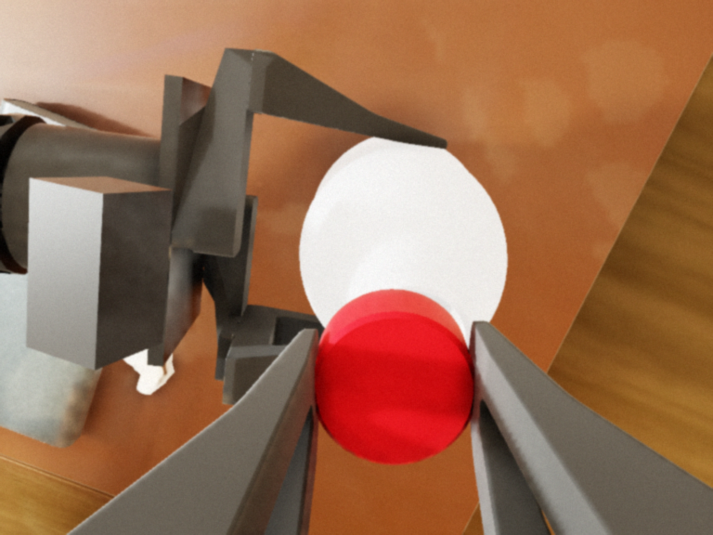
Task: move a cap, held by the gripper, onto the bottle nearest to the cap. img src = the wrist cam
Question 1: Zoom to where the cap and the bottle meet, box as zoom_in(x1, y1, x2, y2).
zoom_in(210, 220, 510, 520)
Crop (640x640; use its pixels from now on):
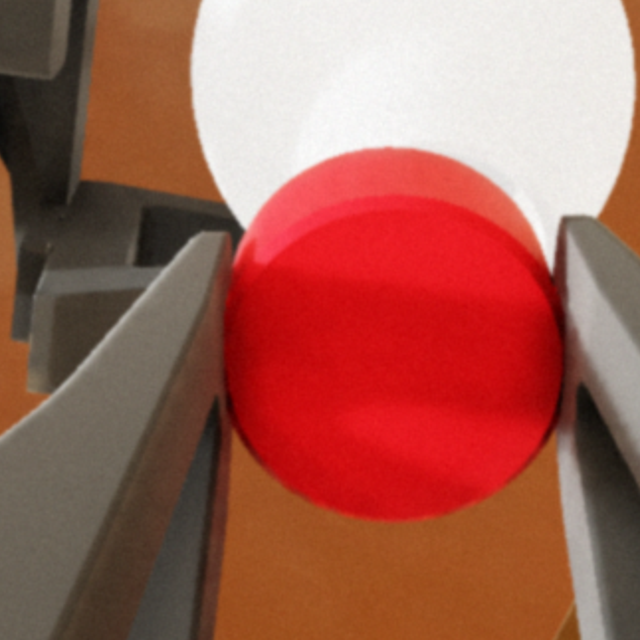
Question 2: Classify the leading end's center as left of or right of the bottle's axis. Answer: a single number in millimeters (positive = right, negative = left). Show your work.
Leading end at (389, 299), bottle at (437, 257)
Gap along the axis ≈ 6.3 mm
Pushed straight on, it lands at (388, 276)
Its miss has a component of 51.1 px left
Scale that way ≈ 9.83 px/mm
Offset = 51.1 / 9.83 = 5.2 mm
Answer: -5.2
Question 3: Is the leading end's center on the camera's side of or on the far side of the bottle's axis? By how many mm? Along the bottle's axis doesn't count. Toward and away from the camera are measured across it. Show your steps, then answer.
Leading end at (389, 299), bottle at (437, 257)
Gap along the axis ≈ 6.3 mm
Pushed straight on, it lands at (388, 276)
Its miss has a component of 15.0 px away from the camera
Scale that way ≈ 9.3 px/mm
Offset = 15.0 / 9.3 = 1.6 mm
Answer: 1.6 mm to the far side
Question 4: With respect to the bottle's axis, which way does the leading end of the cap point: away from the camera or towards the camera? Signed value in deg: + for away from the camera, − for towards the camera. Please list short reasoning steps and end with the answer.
Leading end at (389, 299)
10 mm back along its center line: (392, 342)
If it were straight, that would be at (390, 341)
The difference has a component of 1.7 px away from the camera
At about 10.44 px/mm, that's 1.7 / 10.44 = 0.2 mm
Its rear end leans asin(0.2 / 10) = 1° that way, so its leading end points towards the camera
Answer: -1
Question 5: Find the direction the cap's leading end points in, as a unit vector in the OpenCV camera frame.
[0.03, -0.23, 0.97]
